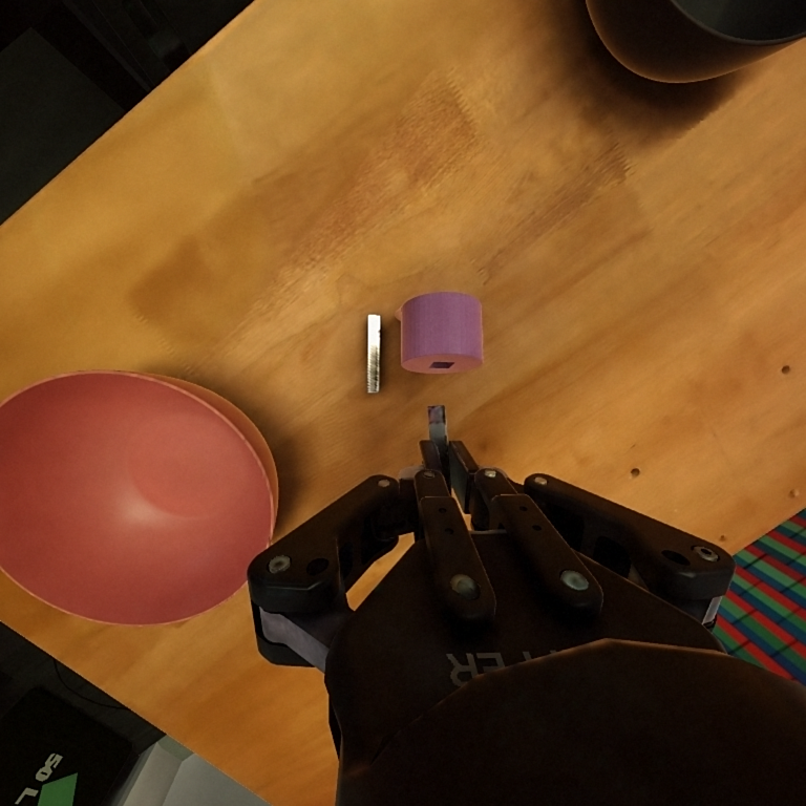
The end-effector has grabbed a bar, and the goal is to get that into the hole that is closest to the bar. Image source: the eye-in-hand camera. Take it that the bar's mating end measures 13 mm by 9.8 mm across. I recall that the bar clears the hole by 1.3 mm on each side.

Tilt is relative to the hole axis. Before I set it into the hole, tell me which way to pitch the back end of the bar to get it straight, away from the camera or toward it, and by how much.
Away from the camera by 9°

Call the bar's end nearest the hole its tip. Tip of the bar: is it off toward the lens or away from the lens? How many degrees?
Away from the lens, 9°

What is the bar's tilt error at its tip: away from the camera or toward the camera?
The tip is off by 9° away from the camera.

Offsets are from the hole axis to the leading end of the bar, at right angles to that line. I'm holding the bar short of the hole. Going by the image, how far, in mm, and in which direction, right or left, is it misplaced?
3.1 mm, left

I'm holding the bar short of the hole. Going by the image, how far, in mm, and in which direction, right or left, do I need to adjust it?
3.1 mm, right

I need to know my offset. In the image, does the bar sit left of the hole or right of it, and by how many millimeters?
Left of it, 3.1 mm
